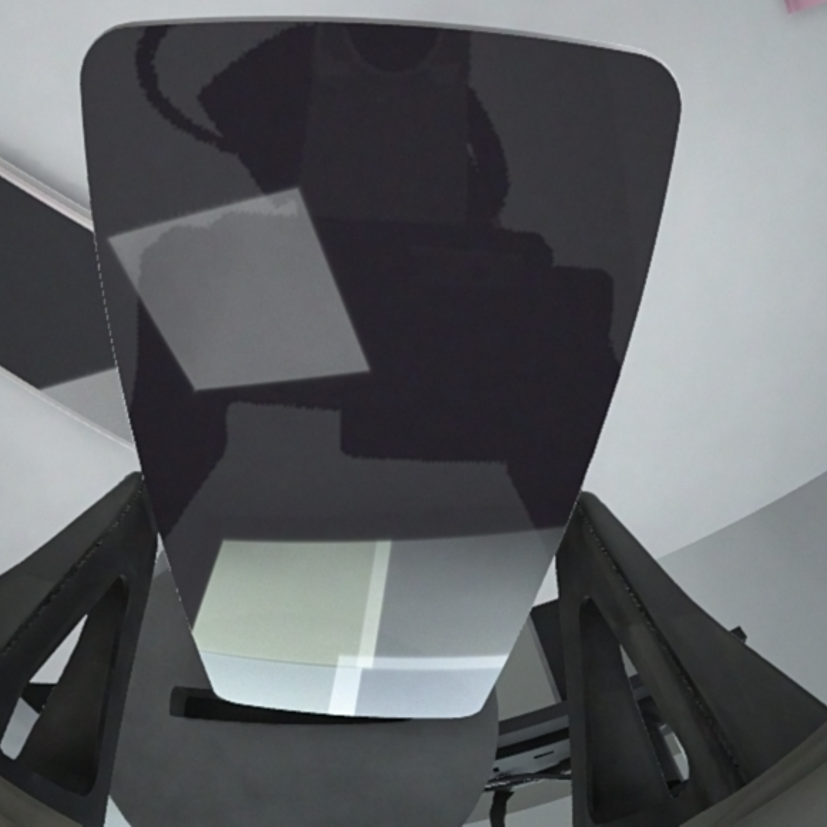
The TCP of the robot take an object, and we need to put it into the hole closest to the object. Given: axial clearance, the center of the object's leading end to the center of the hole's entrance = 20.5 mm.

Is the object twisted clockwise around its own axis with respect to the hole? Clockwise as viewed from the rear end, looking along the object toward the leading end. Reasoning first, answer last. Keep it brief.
Across its leading end, its midline runs from (228, 689) to (467, 705)
Matched to the hole, that would run from (227, 699) to (466, 695)
So it's rolled about 6° clockwise
=> Yes
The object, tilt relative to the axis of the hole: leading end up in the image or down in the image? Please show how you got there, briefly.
Leading end at (347, 703)
50 mm back along its center line: (351, 620)
If it were straight, that would be at (349, 667)
The difference has a component of 48.5 px up in the image
At about 4.18 px/mm, that's 48.5 / 4.18 = 11.6 mm
Its rear end leans asin(11.6 / 50) = 13° that way, so its leading end points down in the image
=> Down
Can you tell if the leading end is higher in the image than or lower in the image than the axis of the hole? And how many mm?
Lower, 0.4 mm
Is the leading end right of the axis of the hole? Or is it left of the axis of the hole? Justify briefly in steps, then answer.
Leading end at (347, 703), hole at (288, 708)
Gap along the axis ≈ 20.5 mm
Pushed straight in, it lands at (346, 712)
Its miss has a component of 58.6 px right
Scale that way ≈ 3.16 px/mm
Offset = 58.6 / 3.16 = 18.5 mm
=> Right
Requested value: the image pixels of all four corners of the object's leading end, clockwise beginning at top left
(231, 677), (466, 693), (468, 718), (226, 701)
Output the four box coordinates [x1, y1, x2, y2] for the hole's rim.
[168, 685, 411, 721]
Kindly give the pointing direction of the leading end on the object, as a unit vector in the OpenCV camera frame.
[-0.05, 0.90, 0.43]
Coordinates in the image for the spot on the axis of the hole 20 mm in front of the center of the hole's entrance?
(283, 699)
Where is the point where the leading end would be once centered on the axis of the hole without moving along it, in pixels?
(282, 698)
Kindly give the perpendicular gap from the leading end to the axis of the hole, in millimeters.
18.5 mm
